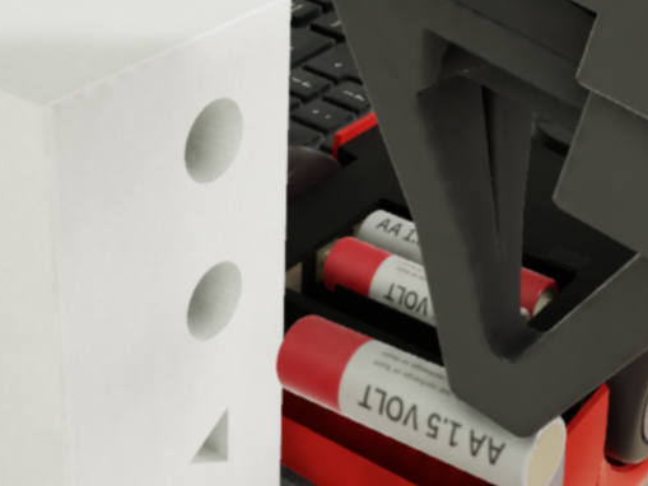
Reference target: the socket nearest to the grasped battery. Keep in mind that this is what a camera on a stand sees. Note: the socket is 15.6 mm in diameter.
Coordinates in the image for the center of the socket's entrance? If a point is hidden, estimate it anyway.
(214, 301)
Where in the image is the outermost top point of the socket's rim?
(232, 262)
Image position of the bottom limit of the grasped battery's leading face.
(278, 383)
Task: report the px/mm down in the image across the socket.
5.4
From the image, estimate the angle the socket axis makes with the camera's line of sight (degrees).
57.1
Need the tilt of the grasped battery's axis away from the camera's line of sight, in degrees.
58.4
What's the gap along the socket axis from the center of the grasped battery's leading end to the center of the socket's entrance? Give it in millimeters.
19.7 mm
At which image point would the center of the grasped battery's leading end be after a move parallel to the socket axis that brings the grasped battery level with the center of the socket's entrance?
(209, 308)
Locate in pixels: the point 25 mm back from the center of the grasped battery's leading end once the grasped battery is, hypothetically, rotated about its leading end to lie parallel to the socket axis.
(412, 405)
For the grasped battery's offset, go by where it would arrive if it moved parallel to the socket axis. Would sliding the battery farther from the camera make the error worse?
No
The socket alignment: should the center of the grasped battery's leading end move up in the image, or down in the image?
up
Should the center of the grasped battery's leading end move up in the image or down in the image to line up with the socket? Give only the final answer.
up
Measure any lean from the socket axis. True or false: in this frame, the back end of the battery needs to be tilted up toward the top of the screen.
False
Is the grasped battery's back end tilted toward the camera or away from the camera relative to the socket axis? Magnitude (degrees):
2.3 deg toward
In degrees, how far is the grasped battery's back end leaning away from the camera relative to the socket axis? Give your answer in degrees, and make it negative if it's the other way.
-2.3
